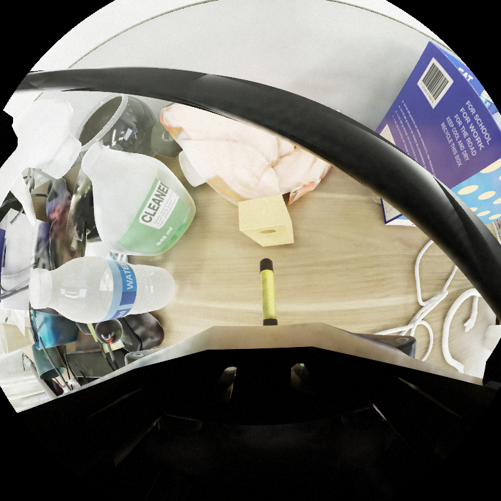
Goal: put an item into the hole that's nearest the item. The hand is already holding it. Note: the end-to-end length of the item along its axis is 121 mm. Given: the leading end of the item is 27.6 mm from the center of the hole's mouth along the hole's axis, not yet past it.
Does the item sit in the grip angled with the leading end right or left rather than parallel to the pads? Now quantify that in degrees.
Right, 2 deg
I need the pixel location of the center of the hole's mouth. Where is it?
[267, 231]
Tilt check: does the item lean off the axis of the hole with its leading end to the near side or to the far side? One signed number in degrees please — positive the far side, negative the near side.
+24
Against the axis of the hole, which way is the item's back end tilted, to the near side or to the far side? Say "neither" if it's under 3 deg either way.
Near side
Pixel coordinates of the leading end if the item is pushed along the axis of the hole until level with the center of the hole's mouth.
[263, 232]
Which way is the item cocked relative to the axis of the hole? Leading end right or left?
Right
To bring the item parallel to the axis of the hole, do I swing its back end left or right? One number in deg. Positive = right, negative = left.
+2
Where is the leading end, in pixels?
[265, 260]
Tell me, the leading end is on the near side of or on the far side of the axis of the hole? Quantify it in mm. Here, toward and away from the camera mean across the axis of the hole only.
Unclear from this view: somewhere between 11.0 mm to the near side and 5.0 mm to the far side. I'd look again from closer, or from another side.
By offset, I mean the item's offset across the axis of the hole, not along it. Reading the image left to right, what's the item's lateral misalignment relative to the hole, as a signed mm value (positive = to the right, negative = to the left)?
-4.2 mm
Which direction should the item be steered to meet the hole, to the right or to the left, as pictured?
It should be steered to the right.
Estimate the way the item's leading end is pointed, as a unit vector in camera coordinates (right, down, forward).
[0.02, -0.83, 0.56]
